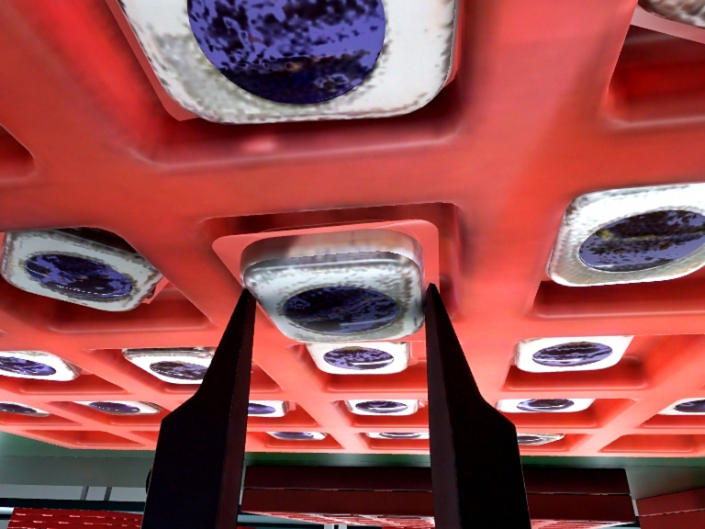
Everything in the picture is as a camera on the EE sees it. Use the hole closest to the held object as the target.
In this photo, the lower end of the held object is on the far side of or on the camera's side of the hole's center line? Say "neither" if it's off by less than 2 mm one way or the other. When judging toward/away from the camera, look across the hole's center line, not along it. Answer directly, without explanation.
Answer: camera's side
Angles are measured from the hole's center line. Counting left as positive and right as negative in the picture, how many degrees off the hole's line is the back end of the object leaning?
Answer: -2°
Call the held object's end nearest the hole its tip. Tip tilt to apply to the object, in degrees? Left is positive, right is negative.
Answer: -2°
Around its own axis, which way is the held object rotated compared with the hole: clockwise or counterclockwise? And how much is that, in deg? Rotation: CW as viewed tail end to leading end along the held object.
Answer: 0 degrees
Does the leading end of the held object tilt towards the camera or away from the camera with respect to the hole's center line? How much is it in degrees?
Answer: 0 degrees
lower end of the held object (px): (342, 273)
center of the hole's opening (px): (348, 279)
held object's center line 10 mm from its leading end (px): (341, 312)
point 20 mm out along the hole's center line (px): (344, 357)
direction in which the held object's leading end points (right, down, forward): [0.00, -0.87, 0.49]
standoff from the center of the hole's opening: 0.2 cm
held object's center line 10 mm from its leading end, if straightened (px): (340, 312)
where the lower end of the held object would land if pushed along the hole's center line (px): (342, 267)
